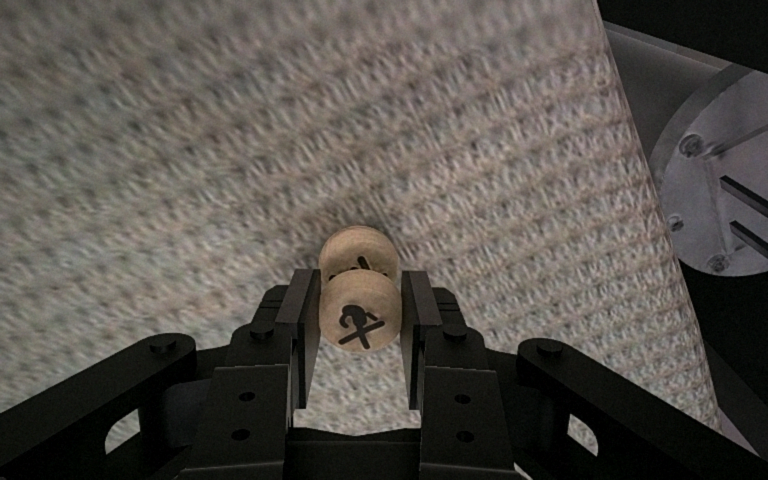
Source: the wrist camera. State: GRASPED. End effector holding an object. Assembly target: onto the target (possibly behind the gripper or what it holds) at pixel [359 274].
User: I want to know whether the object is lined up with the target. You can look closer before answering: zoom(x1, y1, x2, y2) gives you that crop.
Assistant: zoom(280, 200, 430, 350)
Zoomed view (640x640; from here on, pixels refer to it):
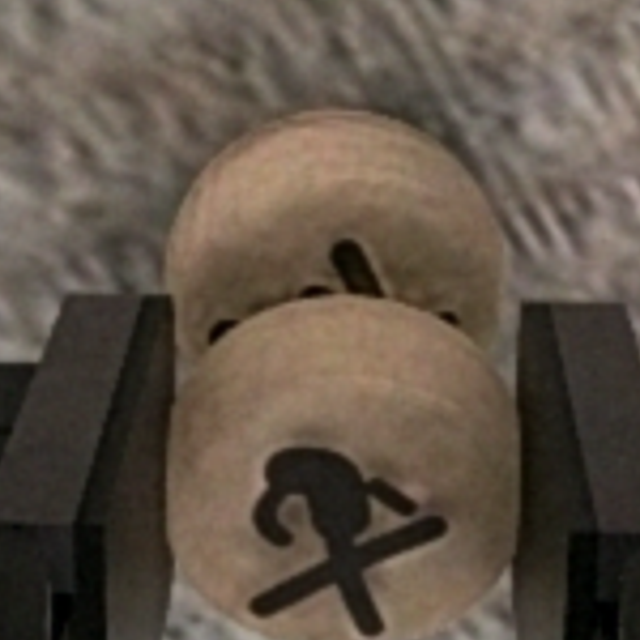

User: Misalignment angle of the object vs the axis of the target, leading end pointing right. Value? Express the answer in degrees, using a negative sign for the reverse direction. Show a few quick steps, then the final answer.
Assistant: Leading end at (345, 425)
10 mm back along its center line: (342, 521)
If it were straight, that would be at (355, 514)
The difference has a component of 13.3 px left
At about 15.17 px/mm, that's 13.3 / 15.17 = 0.9 mm
Its back end leans asin(0.9 / 10) = 5° that way, so its leading end points right
Final answer: 5

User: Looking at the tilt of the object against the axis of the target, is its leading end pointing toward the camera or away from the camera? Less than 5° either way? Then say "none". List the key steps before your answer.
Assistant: If it were straight, the object would be seen about 36° from end-on
It's seen about 39° from end-on
Its back end leans 39 - 36 = 3° away from the camera, so its leading end points toward the camera
Final answer: none

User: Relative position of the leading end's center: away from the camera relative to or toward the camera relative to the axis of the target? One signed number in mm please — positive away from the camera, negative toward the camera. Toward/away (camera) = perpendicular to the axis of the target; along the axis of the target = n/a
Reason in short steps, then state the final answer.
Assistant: Leading end at (345, 425), target at (340, 319)
Gap along the axis ≈ 8.3 mm
Pushed straight on, it lands at (338, 358)
Its miss has a component of 39.2 px away from the camera
Scale that way ≈ 11.51 px/mm
Offset = 39.2 / 11.51 = 3.4 mm
Final answer: 3.4

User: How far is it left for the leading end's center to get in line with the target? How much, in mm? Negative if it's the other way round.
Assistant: -0.4

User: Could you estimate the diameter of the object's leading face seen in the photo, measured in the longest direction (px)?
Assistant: 342 px

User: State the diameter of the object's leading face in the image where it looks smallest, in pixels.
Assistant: 267 px

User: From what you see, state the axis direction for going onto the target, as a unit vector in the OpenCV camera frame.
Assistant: [-0.10, -0.49, 0.86]

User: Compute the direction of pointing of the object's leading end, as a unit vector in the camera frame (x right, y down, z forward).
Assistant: [-0.02, -0.54, 0.84]

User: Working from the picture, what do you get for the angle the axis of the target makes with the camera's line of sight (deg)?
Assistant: 33°
